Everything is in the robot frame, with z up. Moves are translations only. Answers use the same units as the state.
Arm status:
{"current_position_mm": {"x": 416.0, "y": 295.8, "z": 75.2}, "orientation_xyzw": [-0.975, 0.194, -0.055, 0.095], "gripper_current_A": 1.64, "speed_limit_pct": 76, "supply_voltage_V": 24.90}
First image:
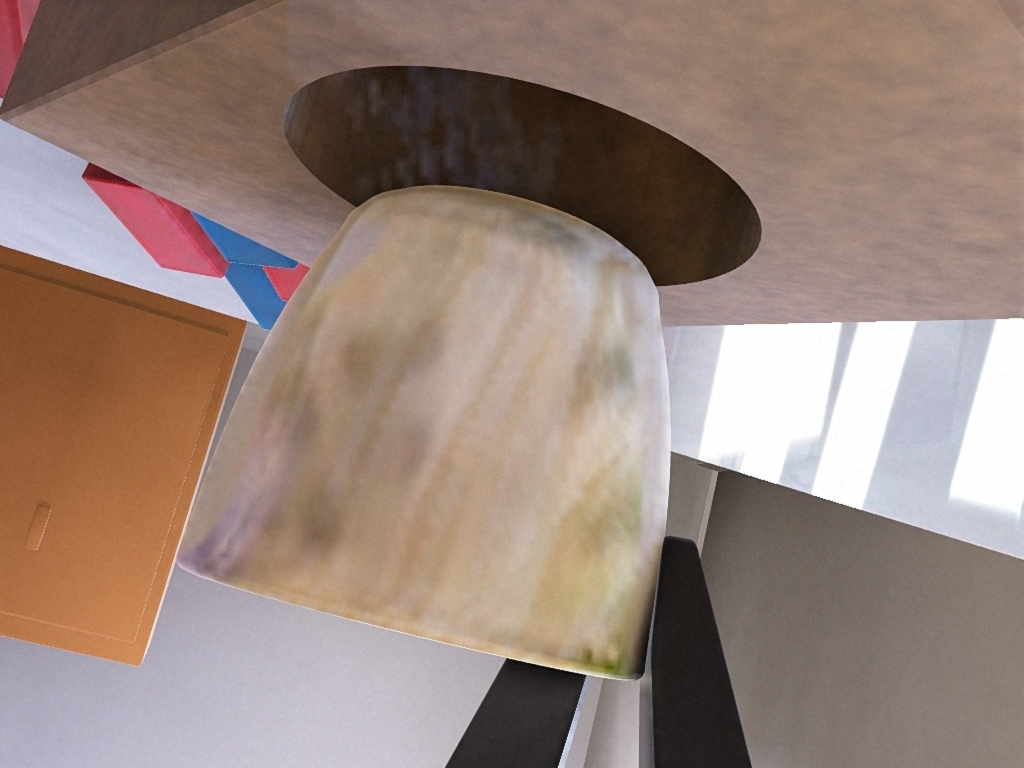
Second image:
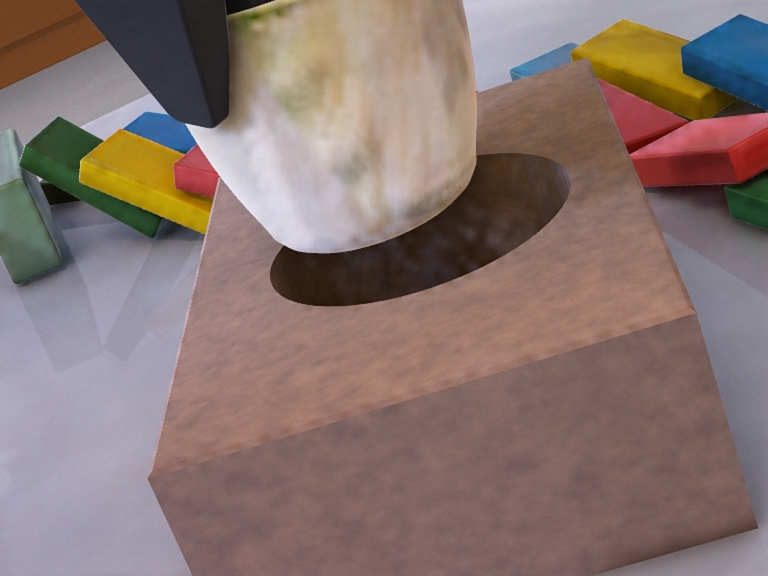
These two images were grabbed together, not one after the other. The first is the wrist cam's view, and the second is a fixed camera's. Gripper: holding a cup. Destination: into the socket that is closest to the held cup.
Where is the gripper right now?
{"x": 416.0, "y": 295.8, "z": 75.2}
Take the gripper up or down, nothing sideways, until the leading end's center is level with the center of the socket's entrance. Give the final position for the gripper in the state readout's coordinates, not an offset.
{"x": 416.0, "y": 295.8, "z": 73.3}
